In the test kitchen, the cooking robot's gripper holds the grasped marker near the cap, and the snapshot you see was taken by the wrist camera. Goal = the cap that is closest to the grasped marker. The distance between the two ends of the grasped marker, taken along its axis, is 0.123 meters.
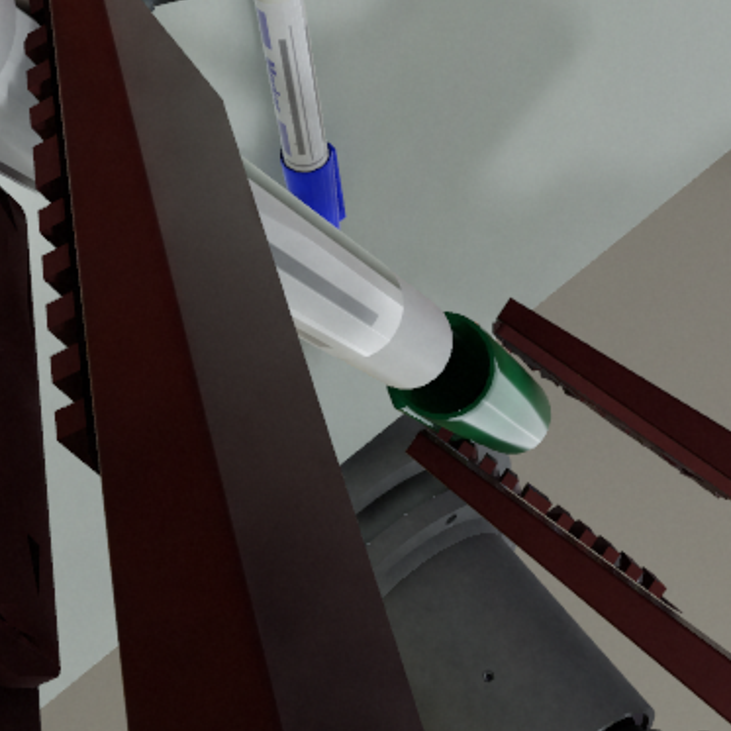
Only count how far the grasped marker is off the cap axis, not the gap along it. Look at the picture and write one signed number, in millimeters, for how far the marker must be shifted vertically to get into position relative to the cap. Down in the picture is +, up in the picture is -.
+1.1 mm
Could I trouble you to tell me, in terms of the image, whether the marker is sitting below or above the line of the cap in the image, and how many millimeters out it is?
Above, 1.1 mm
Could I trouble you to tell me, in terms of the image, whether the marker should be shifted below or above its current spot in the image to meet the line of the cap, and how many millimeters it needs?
Below, 1.1 mm
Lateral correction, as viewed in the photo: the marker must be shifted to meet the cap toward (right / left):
Right
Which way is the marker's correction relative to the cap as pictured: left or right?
Right
